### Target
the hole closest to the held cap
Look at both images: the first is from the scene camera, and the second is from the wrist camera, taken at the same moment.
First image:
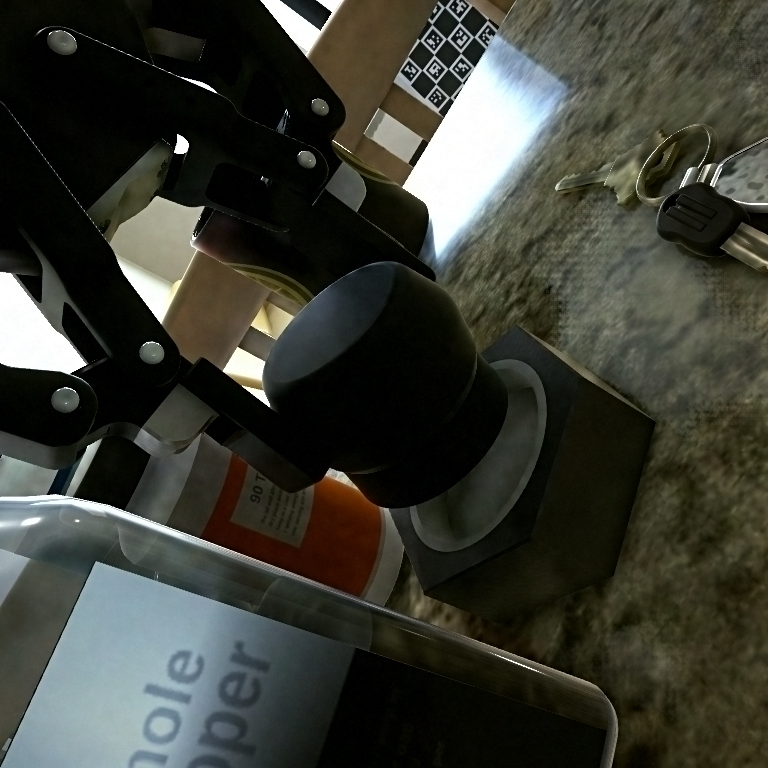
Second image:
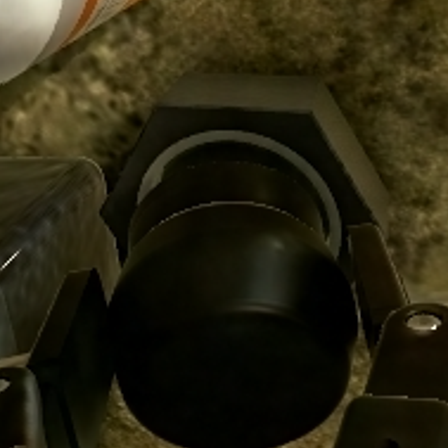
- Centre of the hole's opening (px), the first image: [471, 451]
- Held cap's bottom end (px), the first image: [430, 433]
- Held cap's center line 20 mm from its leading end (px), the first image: [384, 384]
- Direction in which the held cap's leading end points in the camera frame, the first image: [0.60, 0.65, 0.46]
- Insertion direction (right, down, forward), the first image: [0.81, 0.43, 0.39]
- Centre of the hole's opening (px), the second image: [235, 226]
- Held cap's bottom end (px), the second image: [225, 239]
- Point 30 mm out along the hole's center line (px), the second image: [207, 296]
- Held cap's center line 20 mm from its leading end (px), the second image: [230, 301]
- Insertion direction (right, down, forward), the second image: [0.23, -0.34, 0.91]
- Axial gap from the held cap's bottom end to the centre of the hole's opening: 11.8 mm
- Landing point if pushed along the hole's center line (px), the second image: [235, 215]
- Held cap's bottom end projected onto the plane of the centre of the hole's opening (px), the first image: [464, 450]
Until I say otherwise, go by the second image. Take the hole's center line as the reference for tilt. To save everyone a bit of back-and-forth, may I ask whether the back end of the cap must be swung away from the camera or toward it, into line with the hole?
Toward
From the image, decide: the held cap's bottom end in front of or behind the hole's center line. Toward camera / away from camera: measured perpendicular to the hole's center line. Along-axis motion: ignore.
In front
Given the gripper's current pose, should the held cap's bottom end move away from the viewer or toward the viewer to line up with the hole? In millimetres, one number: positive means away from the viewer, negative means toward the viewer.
3.2
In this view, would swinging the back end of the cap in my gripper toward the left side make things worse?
No
